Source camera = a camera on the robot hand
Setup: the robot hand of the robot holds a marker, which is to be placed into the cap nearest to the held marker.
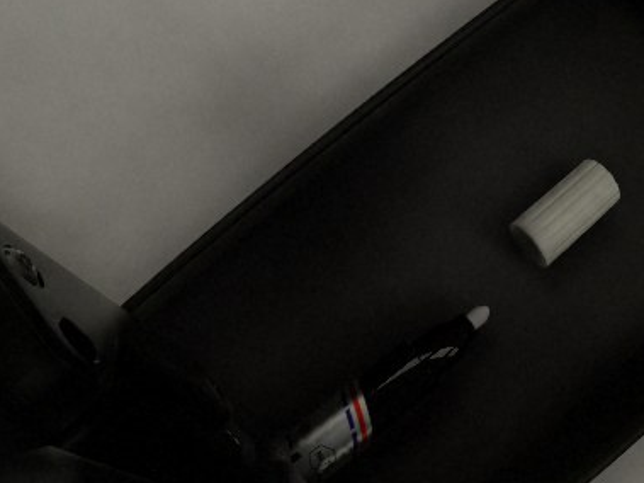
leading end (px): (488, 307)
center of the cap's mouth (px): (527, 246)
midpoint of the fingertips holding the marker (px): (270, 478)
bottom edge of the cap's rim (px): (542, 265)
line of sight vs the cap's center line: 74 degrees
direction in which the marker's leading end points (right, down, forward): [0.75, -0.63, -0.18]
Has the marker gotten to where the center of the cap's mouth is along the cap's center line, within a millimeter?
no
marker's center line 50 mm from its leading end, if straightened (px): (329, 436)
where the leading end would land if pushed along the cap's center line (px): (539, 263)
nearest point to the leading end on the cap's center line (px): (476, 290)
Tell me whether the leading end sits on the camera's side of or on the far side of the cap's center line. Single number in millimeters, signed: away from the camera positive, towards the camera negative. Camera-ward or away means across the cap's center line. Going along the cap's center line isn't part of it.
1.6
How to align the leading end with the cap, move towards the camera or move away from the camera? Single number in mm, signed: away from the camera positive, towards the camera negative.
-1.6
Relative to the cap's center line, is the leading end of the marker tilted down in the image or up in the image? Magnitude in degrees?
0 degrees
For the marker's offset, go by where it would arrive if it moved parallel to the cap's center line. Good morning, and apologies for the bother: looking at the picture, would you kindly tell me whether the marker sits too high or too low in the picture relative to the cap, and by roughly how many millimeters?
Too low, by 5.1 mm
